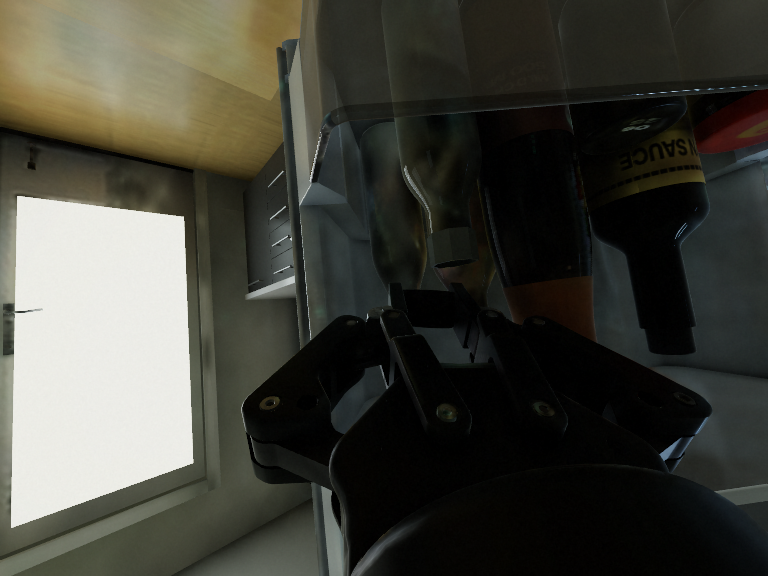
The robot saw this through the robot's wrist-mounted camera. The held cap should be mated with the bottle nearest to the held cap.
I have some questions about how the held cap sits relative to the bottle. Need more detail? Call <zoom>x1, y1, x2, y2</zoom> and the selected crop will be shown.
<zoom>330, 230, 510, 410</zoom>
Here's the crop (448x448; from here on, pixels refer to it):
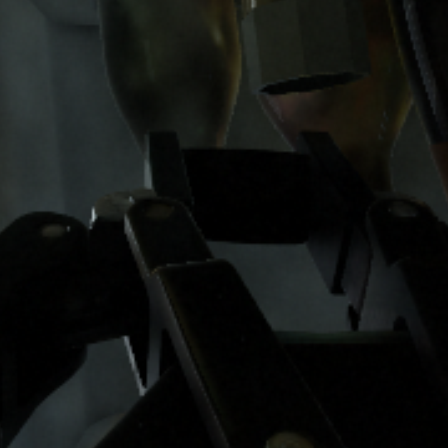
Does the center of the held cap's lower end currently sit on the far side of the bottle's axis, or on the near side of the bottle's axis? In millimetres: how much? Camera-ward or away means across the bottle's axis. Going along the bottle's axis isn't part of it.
Hard to tell from this view: somewhere between 5.0 mm to the near side and 10.0 mm to the far side. A closer look or another angle would help.
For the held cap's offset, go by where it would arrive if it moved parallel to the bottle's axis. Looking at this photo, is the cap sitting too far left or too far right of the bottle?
It's sitting too far left.
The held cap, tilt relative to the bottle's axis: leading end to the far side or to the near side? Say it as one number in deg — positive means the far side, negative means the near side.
-1
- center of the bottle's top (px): (309, 84)
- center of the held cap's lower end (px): (243, 151)
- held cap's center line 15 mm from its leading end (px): (241, 217)
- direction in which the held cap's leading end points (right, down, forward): [0.05, -1.00, 0.04]
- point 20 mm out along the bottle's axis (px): (322, 176)
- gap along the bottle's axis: 12.1 mm
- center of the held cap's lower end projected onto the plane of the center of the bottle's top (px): (236, 99)
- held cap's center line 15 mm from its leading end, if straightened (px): (252, 217)
